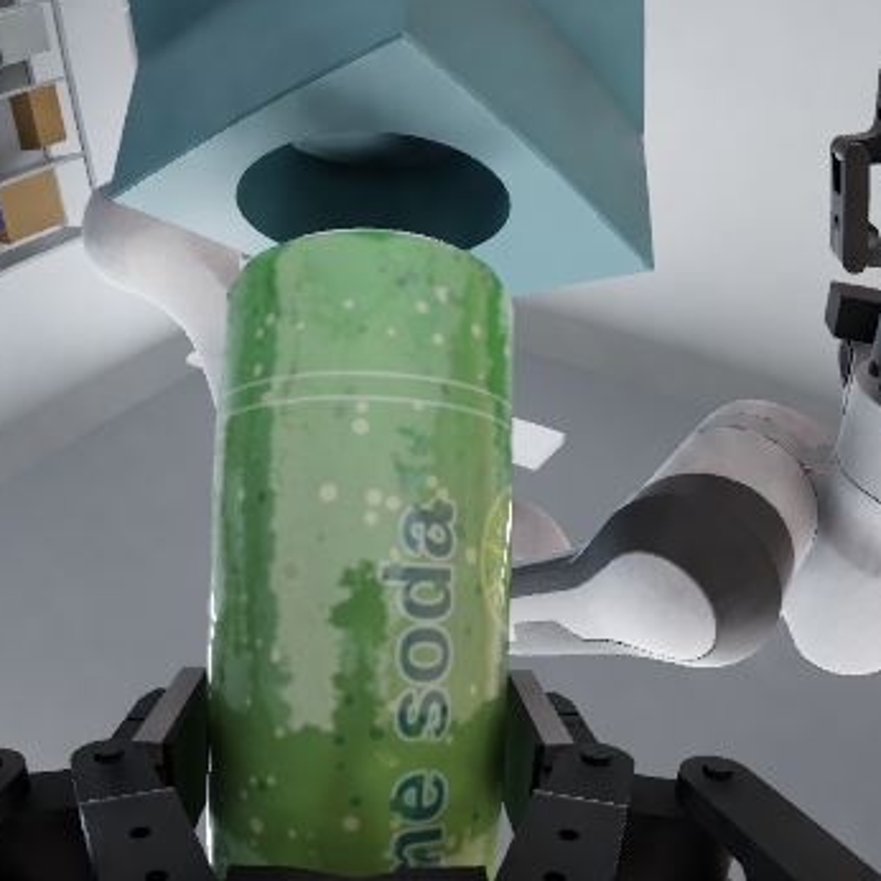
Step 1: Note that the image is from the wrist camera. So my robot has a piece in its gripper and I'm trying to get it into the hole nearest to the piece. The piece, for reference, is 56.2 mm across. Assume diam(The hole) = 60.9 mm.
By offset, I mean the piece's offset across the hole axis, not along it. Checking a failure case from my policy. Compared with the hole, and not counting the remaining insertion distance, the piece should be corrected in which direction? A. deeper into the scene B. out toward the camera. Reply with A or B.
A
